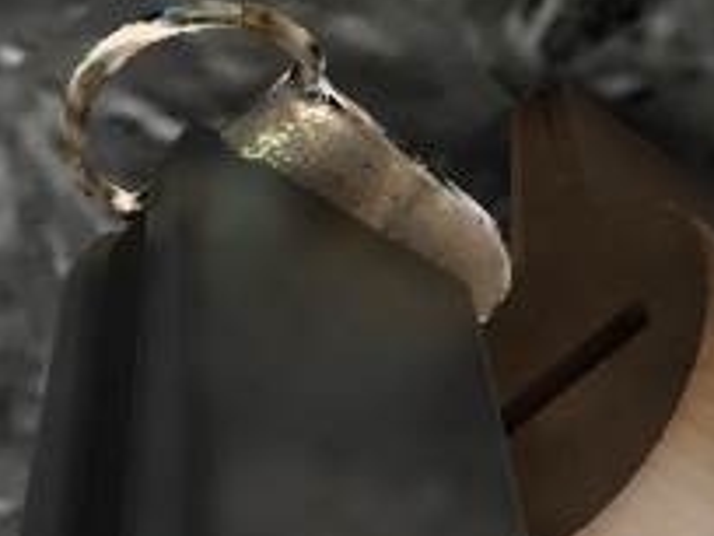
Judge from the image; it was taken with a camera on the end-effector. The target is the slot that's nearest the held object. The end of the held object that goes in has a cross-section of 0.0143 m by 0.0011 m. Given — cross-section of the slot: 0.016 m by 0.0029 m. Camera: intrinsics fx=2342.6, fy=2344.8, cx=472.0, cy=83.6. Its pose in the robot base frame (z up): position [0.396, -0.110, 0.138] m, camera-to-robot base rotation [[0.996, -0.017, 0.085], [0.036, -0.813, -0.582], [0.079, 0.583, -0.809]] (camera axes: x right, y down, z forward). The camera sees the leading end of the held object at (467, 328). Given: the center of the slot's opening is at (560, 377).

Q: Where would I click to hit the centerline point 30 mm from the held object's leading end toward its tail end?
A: (102, 45)
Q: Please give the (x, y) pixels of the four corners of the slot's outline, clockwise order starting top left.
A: (474, 428), (646, 291), (651, 323), (477, 460)
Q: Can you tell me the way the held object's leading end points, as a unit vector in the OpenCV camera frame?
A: [0.70, 0.59, 0.41]
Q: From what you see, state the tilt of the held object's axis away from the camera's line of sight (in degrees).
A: 62°
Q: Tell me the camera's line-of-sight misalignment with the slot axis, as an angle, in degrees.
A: 58°
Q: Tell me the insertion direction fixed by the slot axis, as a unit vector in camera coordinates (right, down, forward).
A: [0.74, 0.51, 0.44]
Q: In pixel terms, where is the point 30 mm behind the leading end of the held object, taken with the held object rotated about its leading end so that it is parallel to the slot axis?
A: (80, 82)
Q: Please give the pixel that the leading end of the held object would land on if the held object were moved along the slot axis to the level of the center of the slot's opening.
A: (557, 386)
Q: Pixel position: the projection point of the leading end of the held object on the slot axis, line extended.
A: (470, 320)
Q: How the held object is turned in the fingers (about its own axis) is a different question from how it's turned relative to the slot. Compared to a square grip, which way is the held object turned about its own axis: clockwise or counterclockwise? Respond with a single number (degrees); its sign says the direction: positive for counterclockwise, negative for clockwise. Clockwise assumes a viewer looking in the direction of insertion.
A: -7
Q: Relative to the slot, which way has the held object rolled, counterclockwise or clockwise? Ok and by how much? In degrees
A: clockwise, 1°
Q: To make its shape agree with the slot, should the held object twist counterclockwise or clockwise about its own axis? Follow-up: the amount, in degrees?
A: counterclockwise, 1°
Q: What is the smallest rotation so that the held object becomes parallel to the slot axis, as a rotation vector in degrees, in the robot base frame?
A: [2, 3, 3]
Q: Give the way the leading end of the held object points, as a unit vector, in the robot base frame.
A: [0.72, -0.69, 0.06]
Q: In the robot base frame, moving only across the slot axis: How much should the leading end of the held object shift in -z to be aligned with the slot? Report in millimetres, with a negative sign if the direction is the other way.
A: 0.5
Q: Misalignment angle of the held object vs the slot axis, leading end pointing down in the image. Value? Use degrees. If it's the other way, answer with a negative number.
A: 5
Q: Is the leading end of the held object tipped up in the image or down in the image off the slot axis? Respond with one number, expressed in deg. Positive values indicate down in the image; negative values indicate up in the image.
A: 5
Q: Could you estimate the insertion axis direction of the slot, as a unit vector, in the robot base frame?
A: [0.76, -0.65, 0.00]
